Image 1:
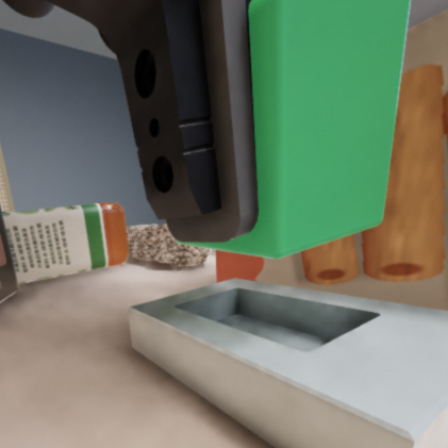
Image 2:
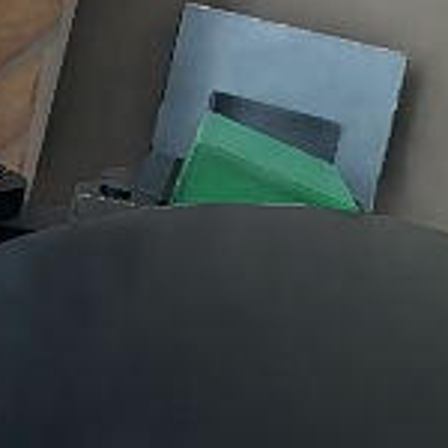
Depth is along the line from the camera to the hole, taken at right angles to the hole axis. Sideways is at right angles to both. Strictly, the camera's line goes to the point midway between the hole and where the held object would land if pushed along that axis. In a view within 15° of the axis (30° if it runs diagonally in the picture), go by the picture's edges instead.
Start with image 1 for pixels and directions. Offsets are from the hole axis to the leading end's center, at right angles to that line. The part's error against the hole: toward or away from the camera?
Away

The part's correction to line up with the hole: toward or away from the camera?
Toward

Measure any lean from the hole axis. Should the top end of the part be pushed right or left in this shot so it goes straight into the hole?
Right.

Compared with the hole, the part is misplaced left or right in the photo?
Left

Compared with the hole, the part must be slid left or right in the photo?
Right

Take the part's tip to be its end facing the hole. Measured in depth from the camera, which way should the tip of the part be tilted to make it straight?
Toward the camera

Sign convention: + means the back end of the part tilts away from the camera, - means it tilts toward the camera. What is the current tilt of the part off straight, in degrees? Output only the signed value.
-6
